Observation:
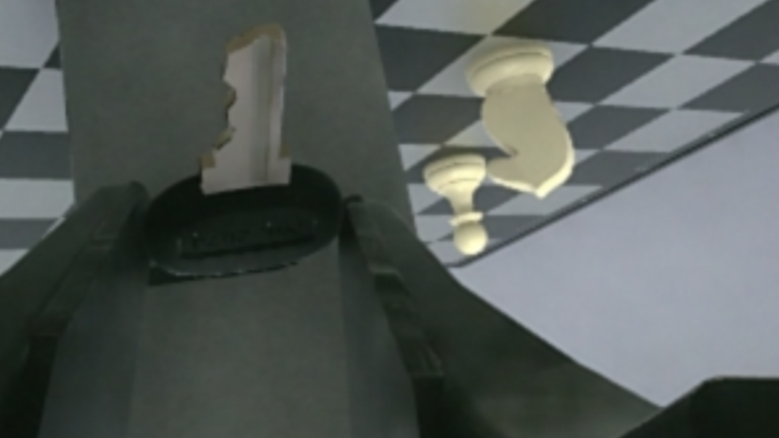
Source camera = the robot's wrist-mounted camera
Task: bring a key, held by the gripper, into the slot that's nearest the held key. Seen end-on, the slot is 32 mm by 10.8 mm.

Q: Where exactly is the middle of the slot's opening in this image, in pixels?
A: (217, 246)
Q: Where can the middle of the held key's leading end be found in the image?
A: (243, 257)
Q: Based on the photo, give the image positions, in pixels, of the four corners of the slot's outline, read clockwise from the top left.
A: (121, 229), (303, 203), (313, 262), (128, 290)
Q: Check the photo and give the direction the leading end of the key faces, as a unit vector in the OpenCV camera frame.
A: [-0.08, 0.43, 0.90]
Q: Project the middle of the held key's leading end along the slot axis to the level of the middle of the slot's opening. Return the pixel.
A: (244, 298)
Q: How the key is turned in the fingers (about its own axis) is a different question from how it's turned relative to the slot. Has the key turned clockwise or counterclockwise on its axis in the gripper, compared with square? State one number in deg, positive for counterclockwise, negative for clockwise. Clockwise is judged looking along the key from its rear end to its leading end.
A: 9.4
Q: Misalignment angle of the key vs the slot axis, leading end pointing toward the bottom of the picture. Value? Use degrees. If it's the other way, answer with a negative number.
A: 4.2
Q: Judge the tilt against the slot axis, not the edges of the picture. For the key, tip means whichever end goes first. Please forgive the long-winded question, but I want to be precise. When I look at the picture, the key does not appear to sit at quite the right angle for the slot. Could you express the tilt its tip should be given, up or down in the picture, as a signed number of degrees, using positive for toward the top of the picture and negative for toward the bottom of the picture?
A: +4.2°
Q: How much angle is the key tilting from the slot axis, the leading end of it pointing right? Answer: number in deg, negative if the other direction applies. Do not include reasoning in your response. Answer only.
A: -0.4
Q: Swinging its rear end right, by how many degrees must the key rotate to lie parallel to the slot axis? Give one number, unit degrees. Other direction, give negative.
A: -0.4
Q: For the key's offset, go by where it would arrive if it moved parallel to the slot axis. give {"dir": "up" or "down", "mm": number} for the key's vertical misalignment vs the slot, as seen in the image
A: {"dir": "down", "mm": 9.2}
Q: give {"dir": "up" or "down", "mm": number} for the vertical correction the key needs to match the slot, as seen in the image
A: {"dir": "up", "mm": 9.2}
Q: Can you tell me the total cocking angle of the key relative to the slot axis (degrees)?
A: 4.2
